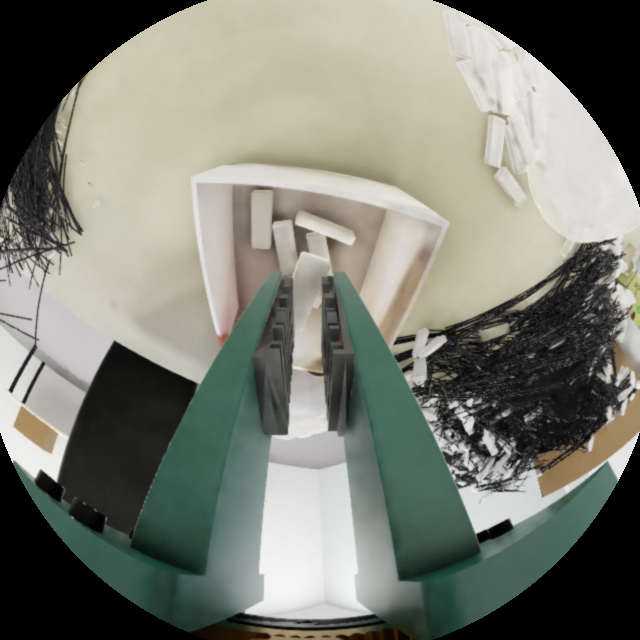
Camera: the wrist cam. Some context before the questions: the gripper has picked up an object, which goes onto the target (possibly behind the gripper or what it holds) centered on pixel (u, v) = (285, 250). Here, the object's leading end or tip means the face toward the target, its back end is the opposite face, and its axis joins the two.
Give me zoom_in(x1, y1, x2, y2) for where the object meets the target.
zoom_in(220, 170, 390, 340)
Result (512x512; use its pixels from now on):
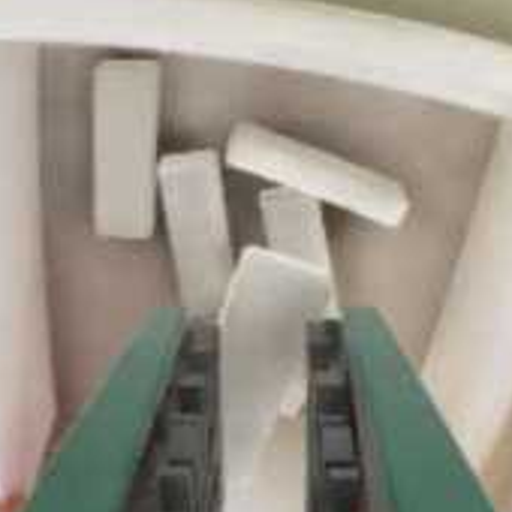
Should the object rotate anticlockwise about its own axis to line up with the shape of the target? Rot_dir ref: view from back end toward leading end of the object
yes
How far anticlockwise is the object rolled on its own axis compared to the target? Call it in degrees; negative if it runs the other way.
-25
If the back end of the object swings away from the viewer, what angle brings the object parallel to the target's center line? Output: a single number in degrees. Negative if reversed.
2
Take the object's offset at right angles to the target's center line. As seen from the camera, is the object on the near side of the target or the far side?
near
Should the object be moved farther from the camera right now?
Yes
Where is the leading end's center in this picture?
(245, 365)
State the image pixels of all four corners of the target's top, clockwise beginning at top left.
(154, 165), (215, 157), (238, 313), (184, 318)
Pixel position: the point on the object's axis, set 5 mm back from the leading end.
(244, 388)
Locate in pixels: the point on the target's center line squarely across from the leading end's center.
(172, 398)
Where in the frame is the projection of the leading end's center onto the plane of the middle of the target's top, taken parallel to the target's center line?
(251, 216)
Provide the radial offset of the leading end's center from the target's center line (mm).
11
